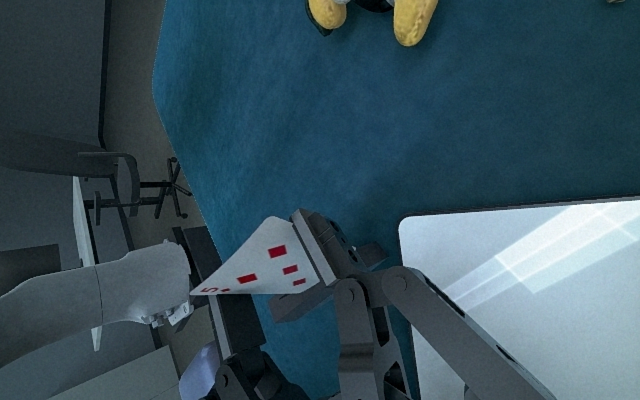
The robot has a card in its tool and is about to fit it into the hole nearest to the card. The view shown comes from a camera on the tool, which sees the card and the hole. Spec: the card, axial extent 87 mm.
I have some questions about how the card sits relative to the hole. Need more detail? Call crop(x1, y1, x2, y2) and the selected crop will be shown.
crop(190, 80, 510, 400)
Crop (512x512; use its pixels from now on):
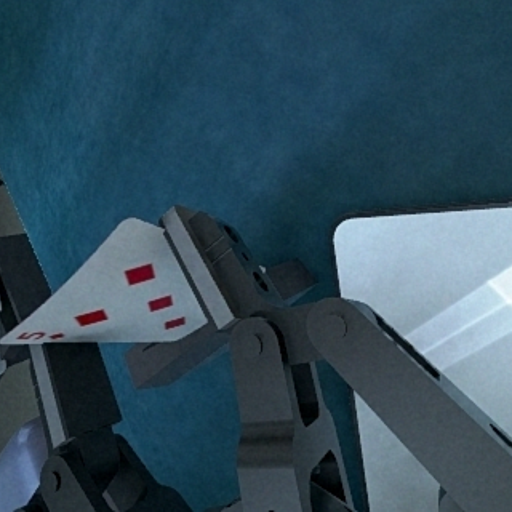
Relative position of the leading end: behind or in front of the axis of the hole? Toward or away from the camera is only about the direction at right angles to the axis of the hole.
in front
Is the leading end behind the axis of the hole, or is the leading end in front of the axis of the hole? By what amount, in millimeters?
in front, 23.0 mm
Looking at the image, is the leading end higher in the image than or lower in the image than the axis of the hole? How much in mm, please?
higher, 7.3 mm
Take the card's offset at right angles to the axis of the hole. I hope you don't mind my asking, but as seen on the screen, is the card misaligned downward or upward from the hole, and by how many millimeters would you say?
Upward, 7.3 mm
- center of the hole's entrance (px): (184, 321)
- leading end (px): (220, 309)
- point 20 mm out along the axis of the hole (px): (158, 319)
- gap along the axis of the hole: 6.9 mm
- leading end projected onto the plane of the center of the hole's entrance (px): (228, 310)
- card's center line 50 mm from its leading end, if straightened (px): (148, 297)
